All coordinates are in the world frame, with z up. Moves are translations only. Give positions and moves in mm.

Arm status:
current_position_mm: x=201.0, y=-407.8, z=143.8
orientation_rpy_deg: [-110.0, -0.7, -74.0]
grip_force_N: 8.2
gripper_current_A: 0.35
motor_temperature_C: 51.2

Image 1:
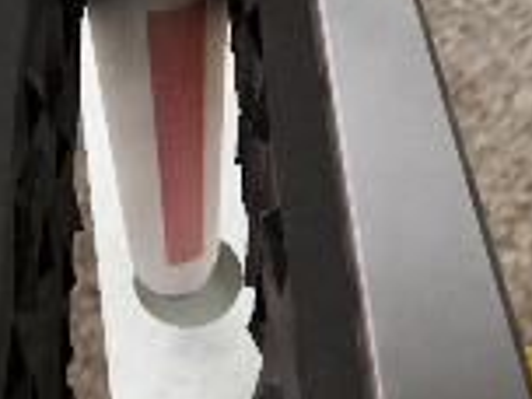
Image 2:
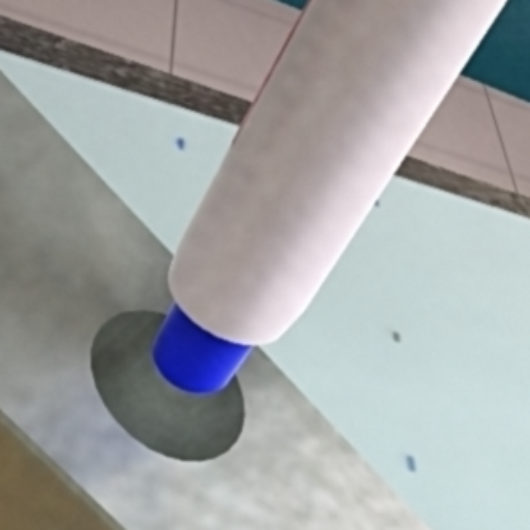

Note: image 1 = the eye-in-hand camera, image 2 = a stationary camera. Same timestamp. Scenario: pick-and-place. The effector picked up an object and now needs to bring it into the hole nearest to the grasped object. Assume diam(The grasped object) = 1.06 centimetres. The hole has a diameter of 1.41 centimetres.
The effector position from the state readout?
x=201.0, y=-407.8, z=143.8

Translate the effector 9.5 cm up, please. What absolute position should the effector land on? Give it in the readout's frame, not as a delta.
x=201.0, y=-407.8, z=238.8
